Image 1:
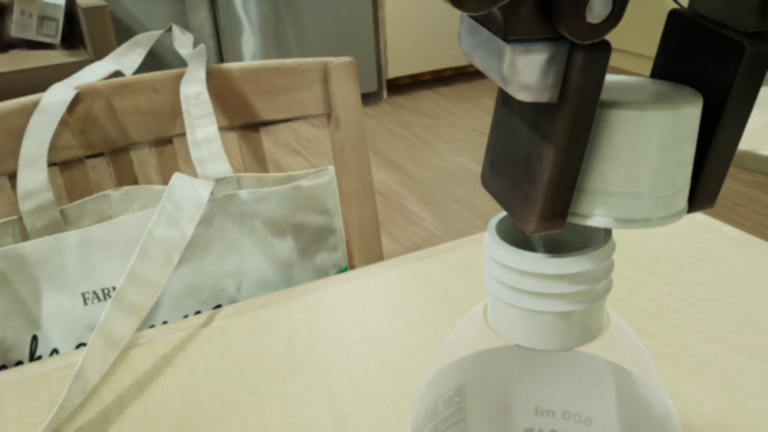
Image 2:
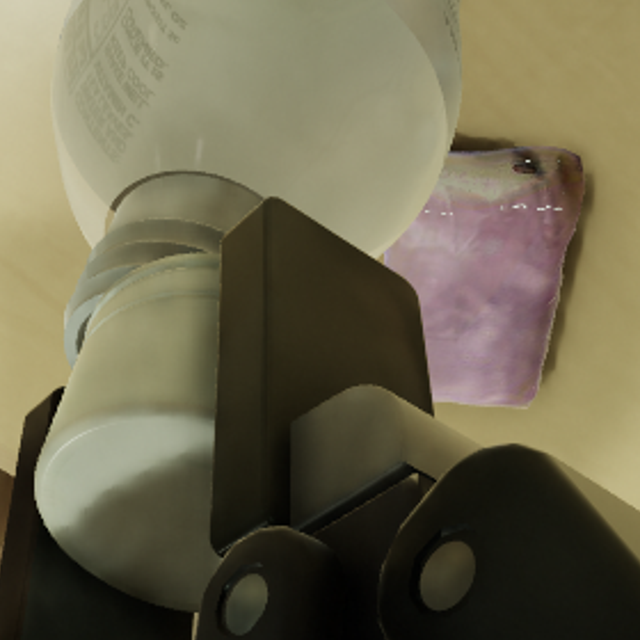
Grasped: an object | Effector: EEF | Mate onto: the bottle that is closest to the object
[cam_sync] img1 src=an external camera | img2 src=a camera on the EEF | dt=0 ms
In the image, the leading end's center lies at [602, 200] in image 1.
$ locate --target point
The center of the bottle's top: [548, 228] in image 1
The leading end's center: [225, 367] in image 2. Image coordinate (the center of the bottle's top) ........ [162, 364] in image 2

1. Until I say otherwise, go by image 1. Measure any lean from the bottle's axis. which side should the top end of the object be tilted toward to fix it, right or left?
left
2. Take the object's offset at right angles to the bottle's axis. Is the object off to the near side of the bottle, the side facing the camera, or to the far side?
far
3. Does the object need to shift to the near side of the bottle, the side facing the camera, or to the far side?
near
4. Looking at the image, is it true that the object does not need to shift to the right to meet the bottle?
Yes
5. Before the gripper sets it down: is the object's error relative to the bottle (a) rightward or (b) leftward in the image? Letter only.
a
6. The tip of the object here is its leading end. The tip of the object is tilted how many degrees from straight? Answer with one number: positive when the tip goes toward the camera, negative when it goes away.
+5°
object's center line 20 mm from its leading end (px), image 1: [615, 103]
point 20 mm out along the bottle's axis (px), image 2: [116, 496]
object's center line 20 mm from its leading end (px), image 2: [189, 500]
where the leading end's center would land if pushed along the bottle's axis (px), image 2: [234, 336]
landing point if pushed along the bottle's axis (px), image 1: [600, 222]
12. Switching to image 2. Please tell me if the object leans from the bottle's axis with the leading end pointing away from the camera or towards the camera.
away
